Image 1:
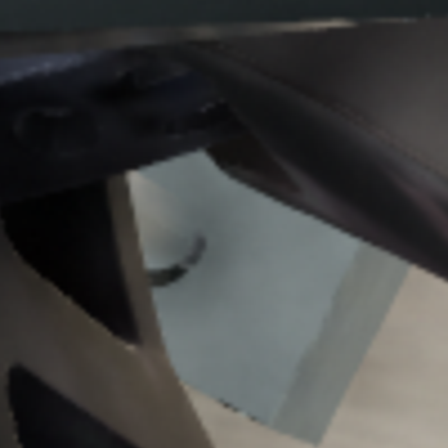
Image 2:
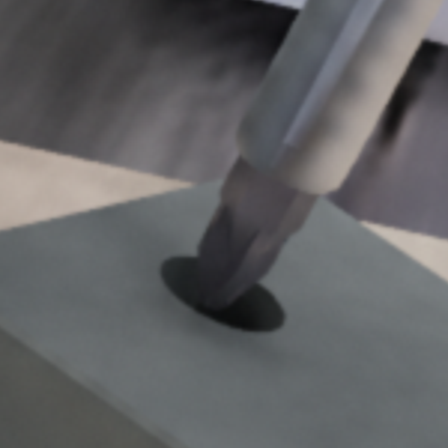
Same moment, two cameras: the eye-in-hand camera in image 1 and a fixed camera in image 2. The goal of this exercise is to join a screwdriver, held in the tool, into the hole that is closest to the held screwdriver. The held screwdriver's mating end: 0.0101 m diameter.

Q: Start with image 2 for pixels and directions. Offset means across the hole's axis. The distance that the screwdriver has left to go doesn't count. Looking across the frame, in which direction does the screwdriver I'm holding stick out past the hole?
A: To the left.

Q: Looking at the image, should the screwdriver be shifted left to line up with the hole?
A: No

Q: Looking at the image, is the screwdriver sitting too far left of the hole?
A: Yes

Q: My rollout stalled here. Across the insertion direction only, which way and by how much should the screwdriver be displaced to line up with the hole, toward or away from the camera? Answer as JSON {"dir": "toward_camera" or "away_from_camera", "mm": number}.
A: {"dir": "away_from_camera", "mm": 6.0}

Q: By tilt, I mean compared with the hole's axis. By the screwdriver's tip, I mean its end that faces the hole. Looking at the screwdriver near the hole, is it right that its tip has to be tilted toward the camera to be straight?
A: No

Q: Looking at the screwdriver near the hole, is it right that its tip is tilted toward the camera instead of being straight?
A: Yes

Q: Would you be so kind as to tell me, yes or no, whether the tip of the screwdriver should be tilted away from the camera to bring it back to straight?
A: Yes
